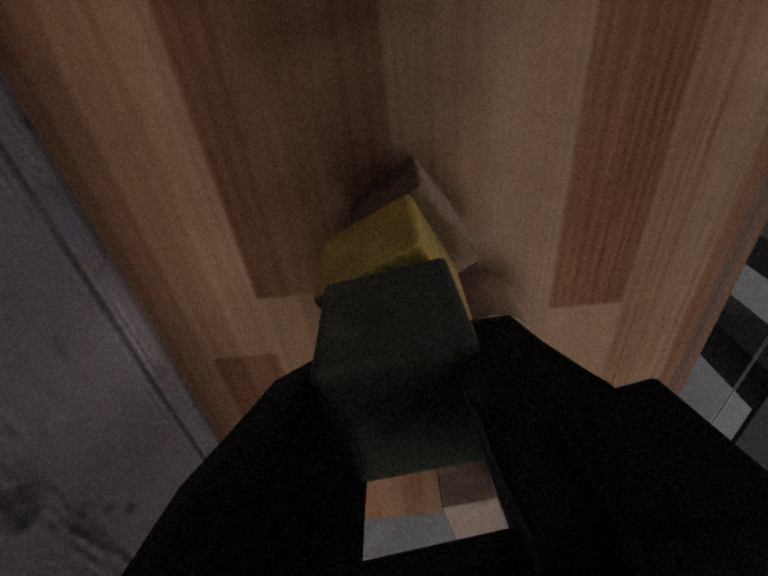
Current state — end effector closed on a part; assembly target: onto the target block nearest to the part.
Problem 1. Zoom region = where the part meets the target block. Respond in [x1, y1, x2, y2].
[260, 190, 550, 480]
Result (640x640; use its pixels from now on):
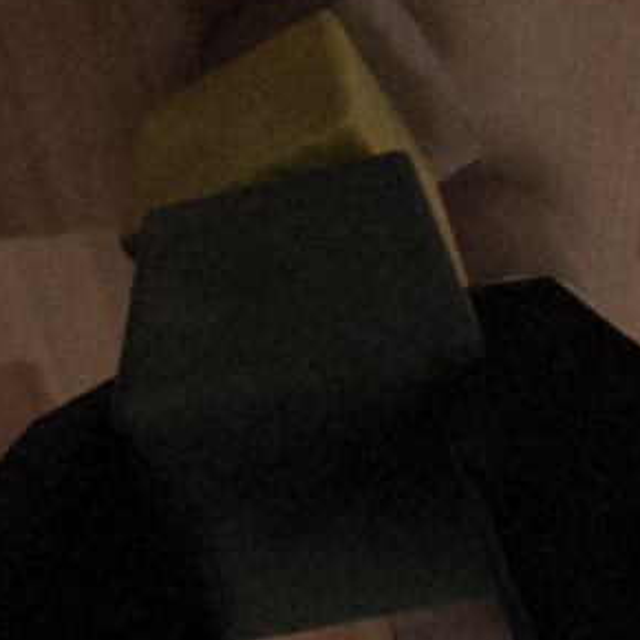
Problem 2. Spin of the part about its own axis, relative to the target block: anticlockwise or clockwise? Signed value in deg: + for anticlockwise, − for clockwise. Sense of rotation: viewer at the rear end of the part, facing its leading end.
-19
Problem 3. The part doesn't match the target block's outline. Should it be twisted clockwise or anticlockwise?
anticlockwise
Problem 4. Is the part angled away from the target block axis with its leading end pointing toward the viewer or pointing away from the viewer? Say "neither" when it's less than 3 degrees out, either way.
away
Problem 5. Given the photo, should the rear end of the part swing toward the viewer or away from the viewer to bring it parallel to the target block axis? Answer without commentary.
away
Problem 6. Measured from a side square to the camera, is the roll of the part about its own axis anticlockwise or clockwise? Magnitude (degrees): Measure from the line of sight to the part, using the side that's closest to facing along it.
7 degrees anticlockwise
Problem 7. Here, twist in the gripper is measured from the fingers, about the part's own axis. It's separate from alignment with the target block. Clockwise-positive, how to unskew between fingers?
-6°
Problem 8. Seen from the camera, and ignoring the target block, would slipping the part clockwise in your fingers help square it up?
No
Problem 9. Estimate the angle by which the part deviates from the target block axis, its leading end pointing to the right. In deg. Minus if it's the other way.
-1
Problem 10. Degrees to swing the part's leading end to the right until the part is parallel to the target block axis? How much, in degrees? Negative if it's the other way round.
+1
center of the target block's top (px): x=301, y=278
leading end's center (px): x=303, y=294
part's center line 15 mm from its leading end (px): x=314, y=393
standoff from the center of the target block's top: 2.6 mm
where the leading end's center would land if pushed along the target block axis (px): x=301, y=278
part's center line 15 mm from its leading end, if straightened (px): x=313, y=404
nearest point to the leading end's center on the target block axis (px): x=303, y=294
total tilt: 5 degrees
